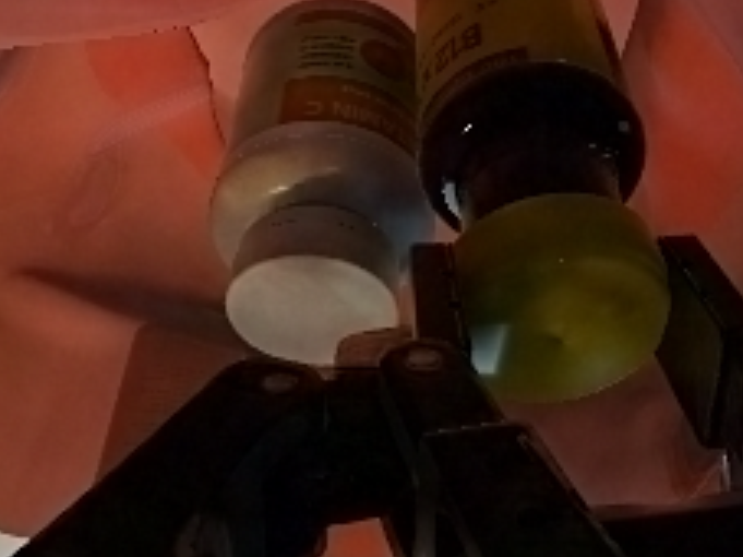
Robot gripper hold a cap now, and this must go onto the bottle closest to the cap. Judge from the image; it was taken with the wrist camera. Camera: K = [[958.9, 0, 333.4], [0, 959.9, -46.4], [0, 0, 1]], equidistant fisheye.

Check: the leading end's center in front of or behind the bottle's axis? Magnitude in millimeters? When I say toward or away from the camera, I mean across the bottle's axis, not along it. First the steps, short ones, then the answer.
Leading end at (548, 276), bottle at (546, 251)
Gap along the axis ≈ 13.0 mm
Pushed straight on, it lands at (541, 226)
Its miss has a component of 26.0 px toward the viewer
Scale that way ≈ 3.61 px/mm
Offset = 26.0 / 3.61 = 7.2 mm
So: In front, 7.2 mm
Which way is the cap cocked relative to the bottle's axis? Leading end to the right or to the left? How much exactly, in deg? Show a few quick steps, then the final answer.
Leading end at (548, 276)
10 mm back along its center line: (557, 317)
If it were straight, that would be at (554, 318)
The difference has a component of 3.3 px to the right
At about 5.87 px/mm, that's 3.3 / 5.87 = 0.6 mm
Its back end leans asin(0.6 / 10) = 3° that way, so its leading end points to the left
So: Left, 3°
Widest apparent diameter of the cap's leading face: 224 px
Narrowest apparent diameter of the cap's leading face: 149 px
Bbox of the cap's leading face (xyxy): [437, 192, 657, 347]
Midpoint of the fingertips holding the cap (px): (550, 289)
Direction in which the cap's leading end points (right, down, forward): [0.01, -0.45, 0.89]
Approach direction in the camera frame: [0.06, -0.47, 0.88]
